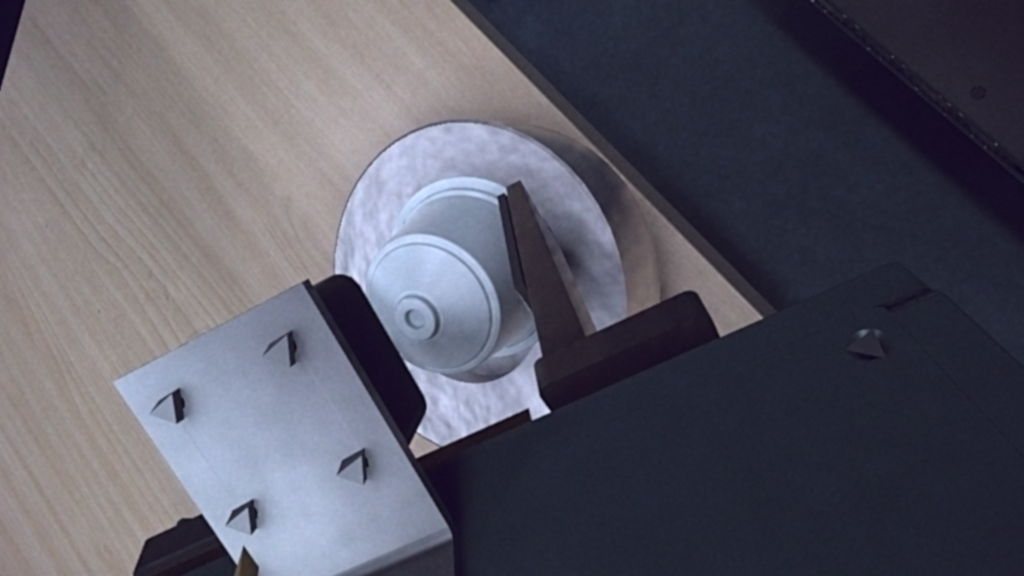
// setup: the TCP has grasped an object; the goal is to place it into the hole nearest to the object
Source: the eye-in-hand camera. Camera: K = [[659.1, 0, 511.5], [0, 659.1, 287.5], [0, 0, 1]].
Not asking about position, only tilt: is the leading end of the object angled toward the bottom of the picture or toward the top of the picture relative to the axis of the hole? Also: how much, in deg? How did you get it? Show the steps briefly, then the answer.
Leading end at (475, 269)
30 mm back along its center line: (426, 309)
If it were straight, that would be at (411, 287)
The difference has a component of 25.8 px toward the bottom of the picture
At about 4.04 px/mm, that's 25.8 / 4.04 = 6.4 mm
Its tail end leans asin(6.4 / 30) = 12° that way, so its leading end points toward the top of the picture
Answer: up, 12°

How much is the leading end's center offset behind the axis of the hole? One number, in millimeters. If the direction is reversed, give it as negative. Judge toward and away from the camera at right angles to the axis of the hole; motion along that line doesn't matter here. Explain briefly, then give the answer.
Leading end at (475, 269), hole at (461, 296)
Gap along the axis ≈ 20.4 mm
Pushed straight in, it lands at (510, 259)
Its miss has a component of 58.1 px toward the viewer
Scale that way ≈ 2.61 px/mm
Offset = 58.1 / 2.61 = 22.3 mm
Answer: -22.3

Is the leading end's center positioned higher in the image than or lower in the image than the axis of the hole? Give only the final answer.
higher

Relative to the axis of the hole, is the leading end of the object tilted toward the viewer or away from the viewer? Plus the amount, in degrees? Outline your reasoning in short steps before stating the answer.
Leading end at (475, 269)
30 mm back along its center line: (426, 309)
If it were straight, that would be at (411, 287)
The difference has a component of 5.8 px toward the viewer
At about 3.17 px/mm, that's 5.8 / 3.17 = 1.8 mm
Its tail end leans asin(1.8 / 30) = 3° that way, so its leading end points away from the viewer
Answer: away, 3°
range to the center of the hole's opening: 21.9 cm
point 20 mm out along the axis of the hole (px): (425, 308)
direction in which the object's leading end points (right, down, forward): [0.36, -0.36, 0.86]
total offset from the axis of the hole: 23.2 mm
